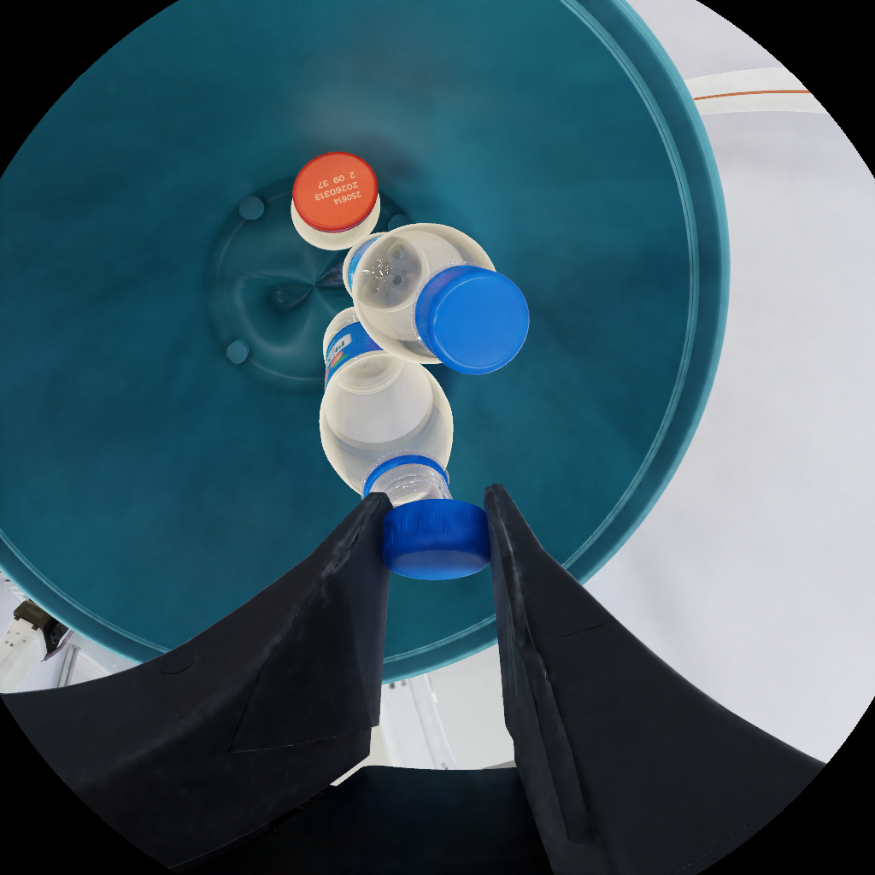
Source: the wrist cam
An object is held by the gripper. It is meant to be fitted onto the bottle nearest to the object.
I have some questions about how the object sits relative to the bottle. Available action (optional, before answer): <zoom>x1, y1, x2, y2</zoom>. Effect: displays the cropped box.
<zoom>340, 400, 550, 610</zoom>
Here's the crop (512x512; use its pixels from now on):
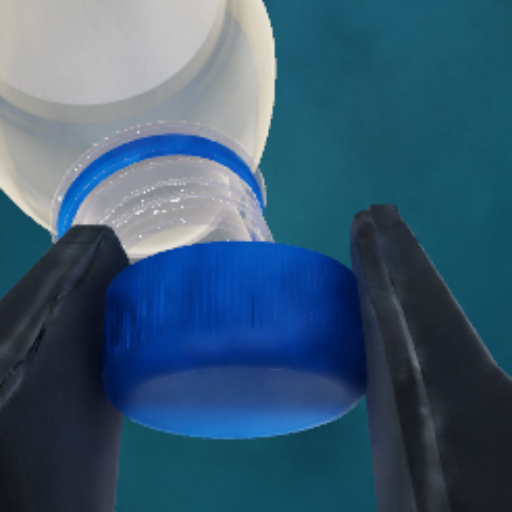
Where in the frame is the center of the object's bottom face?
(234, 303)
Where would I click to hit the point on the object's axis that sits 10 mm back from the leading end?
(236, 381)
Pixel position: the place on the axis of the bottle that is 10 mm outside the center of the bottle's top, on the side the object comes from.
(202, 343)
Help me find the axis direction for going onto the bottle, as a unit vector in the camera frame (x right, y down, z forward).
[-0.27, -0.51, 0.82]
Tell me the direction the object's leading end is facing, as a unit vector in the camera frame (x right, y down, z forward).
[-0.02, -0.77, 0.64]
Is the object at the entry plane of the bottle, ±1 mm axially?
No
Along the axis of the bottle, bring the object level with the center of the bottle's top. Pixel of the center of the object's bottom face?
(210, 242)
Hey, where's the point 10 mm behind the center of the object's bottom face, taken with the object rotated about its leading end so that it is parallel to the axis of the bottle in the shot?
(258, 365)
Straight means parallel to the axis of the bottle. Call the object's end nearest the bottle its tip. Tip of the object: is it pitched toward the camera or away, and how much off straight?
Toward, 15°
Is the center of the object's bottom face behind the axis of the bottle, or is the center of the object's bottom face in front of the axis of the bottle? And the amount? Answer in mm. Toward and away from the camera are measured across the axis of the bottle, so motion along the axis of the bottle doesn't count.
In front, 6.7 mm
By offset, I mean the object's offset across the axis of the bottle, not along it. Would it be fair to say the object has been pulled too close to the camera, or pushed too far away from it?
pulled
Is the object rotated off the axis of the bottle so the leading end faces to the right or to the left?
Right
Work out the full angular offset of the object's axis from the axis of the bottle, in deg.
23°
